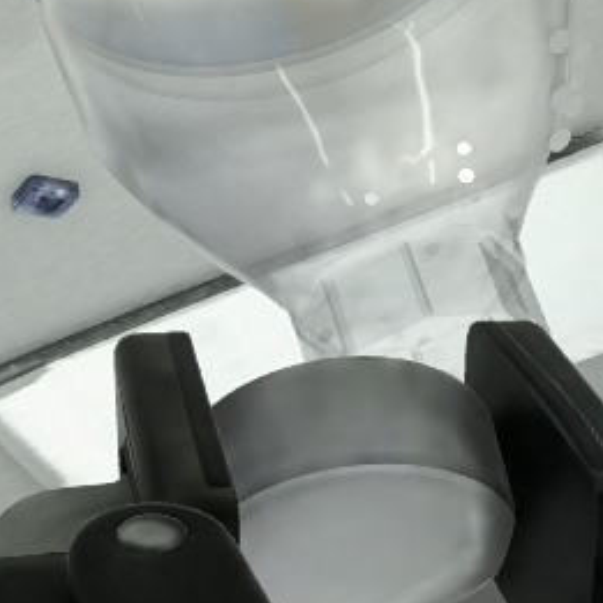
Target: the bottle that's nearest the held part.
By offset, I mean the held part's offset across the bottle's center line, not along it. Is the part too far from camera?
No

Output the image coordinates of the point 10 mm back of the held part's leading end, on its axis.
(351, 538)

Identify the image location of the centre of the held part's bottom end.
(334, 445)

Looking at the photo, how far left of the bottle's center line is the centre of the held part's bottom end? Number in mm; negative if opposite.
11.5

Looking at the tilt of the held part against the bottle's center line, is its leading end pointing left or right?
Right

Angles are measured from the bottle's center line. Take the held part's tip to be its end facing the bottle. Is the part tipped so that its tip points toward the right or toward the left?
Its tip points toward the right.

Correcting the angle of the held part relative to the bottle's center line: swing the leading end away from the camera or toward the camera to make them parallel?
Toward

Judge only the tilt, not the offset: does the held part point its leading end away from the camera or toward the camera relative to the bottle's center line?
Away

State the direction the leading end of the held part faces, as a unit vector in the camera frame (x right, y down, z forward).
[-0.05, -0.71, 0.70]

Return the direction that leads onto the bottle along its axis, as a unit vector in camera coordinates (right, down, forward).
[-0.17, -0.79, 0.59]

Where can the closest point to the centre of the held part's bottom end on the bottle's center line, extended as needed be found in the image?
(461, 448)

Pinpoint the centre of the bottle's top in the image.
(433, 367)

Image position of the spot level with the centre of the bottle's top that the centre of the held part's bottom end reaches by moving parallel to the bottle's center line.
(309, 362)

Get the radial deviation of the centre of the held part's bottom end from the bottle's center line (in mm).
14.5

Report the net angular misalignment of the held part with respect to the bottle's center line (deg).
10
